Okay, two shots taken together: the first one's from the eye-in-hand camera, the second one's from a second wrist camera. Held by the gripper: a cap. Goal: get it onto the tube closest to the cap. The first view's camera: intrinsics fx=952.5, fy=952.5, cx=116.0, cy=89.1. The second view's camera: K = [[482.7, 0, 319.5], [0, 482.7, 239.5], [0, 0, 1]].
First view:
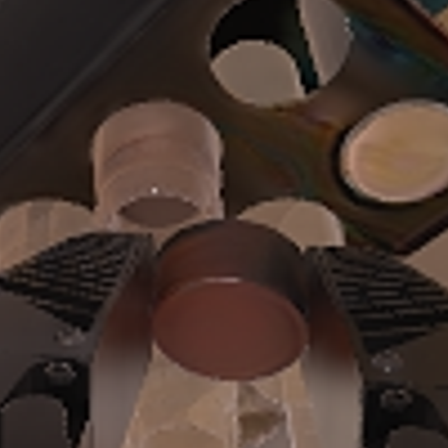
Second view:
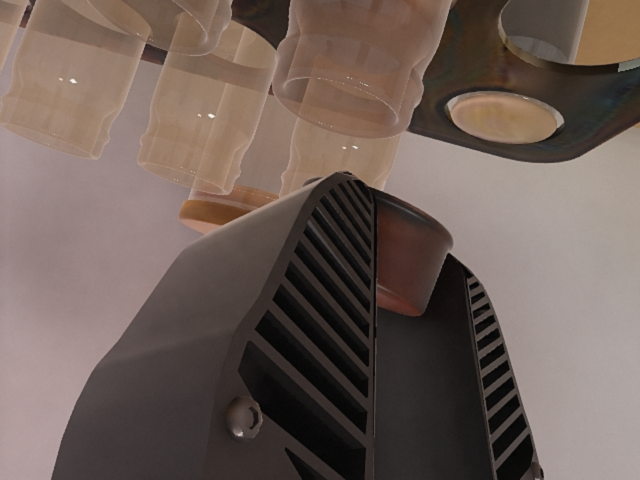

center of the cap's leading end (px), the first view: (231, 273)
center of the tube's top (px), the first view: (159, 235)
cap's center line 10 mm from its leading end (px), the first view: (229, 313)
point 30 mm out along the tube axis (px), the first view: (164, 346)
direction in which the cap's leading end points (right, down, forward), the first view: [0.14, -0.60, 0.79]
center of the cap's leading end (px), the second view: (376, 215)
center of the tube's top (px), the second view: (338, 111)
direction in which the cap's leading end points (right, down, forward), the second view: [0.40, -0.90, 0.17]
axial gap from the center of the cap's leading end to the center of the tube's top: 15.1 mm
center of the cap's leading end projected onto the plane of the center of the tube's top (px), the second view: (397, 142)
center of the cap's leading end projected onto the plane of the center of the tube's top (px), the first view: (225, 221)
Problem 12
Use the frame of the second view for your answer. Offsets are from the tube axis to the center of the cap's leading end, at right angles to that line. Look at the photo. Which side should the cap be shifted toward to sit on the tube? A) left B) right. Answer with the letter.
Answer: A
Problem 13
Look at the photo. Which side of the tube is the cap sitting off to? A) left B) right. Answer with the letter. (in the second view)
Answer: B
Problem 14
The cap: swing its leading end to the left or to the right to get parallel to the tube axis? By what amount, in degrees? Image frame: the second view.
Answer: 7° left
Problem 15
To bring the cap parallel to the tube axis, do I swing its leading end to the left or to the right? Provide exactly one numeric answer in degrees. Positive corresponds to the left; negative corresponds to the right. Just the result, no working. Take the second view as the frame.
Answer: 7
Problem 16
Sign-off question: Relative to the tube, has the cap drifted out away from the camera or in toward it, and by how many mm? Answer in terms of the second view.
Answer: Out away from the camera, 7.3 mm
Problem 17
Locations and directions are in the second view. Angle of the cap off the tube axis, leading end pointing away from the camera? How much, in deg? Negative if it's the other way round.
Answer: 3
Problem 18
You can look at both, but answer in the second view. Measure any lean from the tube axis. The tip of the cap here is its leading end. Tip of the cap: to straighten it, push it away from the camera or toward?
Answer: Toward
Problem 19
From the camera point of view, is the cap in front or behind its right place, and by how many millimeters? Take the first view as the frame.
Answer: In front, 2.6 mm
